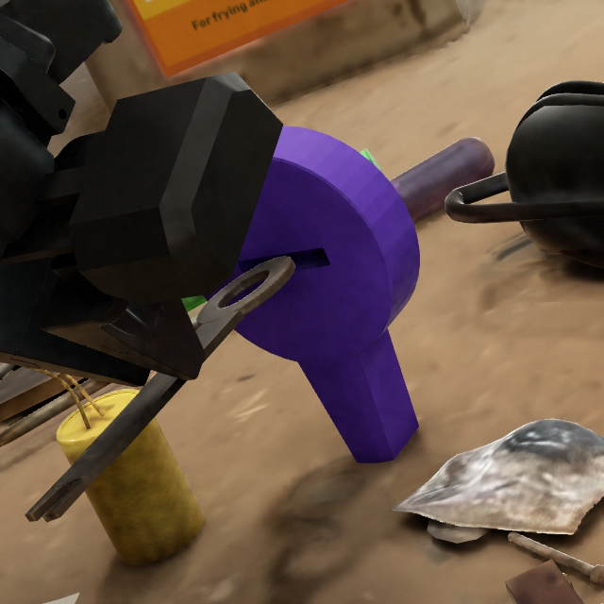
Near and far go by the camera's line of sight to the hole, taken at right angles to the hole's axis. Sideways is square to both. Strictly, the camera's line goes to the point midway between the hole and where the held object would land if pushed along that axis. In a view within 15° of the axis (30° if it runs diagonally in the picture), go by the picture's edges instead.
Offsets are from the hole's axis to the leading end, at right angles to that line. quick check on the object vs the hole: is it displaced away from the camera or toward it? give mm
away from the camera, 2.5 mm

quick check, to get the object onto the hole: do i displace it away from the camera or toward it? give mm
toward the camera, 2.5 mm

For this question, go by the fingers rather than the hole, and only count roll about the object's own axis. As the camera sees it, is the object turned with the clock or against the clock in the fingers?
against

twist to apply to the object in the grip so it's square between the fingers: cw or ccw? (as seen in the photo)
cw

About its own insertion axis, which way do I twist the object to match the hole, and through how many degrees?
Clockwise, through 11 degrees.

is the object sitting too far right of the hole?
no
